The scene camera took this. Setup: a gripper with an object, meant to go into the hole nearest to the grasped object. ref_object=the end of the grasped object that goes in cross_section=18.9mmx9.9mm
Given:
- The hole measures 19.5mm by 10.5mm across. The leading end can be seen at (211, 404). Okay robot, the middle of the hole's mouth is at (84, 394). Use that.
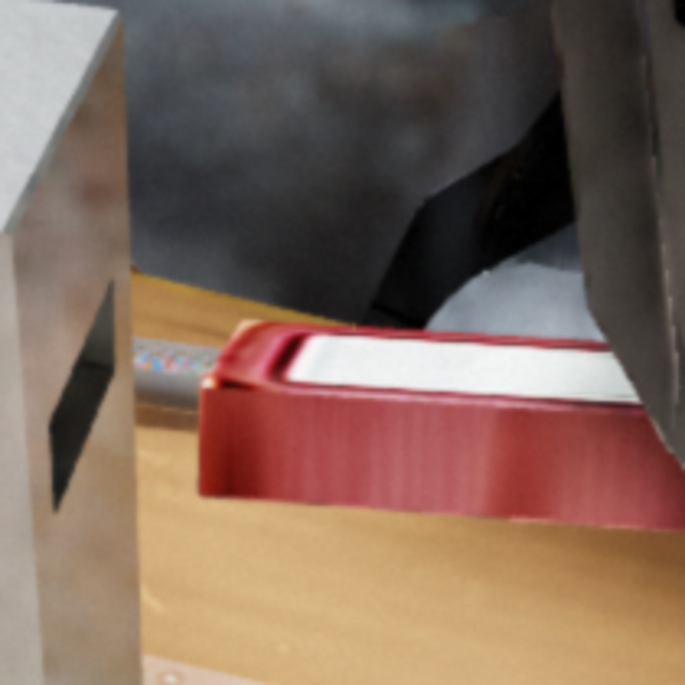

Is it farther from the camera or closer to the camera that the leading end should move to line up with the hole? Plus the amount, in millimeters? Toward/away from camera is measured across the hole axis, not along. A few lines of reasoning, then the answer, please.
Leading end at (211, 404), hole at (84, 394)
Gap along the axis ≈ 10.8 mm
Pushed straight in, it lands at (86, 385)
Its miss has a component of 0.4 px farther from the camera
Scale that way ≈ 2.71 px/mm
Offset = 0.4 / 2.71 = 0.1 mm
=> Closer, 0.1 mm
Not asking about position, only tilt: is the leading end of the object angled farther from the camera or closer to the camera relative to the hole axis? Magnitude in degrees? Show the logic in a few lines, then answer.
If it were straight, the object would be seen about 80° from end-on
It's seen about 77° from end-on
Its back end leans 80 - 77 = 3° closer to the camera, so its leading end points farther from the camera
=> Farther, 3°
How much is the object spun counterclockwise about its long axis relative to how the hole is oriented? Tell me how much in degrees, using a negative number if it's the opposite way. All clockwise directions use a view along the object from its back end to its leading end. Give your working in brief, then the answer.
Across its leading end, its midline runs from (210, 348) to (211, 459)
Matched to the hole, that would run from (205, 359) to (216, 448)
So it's rolled about 23° clockwise
=> -23
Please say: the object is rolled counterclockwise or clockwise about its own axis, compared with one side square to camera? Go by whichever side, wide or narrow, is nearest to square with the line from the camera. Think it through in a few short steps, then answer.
Across its leading end, its midline runs from (210, 348) to (211, 459)
Square to the camera, that would run from (215, 346) to (207, 462)
So it's rolled about 19° counterclockwise
=> Counterclockwise
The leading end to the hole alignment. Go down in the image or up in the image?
Down
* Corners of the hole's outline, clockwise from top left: (112, 276), (116, 368), (54, 518), (48, 423)
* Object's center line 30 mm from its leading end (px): (567, 427)
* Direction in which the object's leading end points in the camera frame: [-0.99, -0.06, 0.14]
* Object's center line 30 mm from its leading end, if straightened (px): (565, 456)
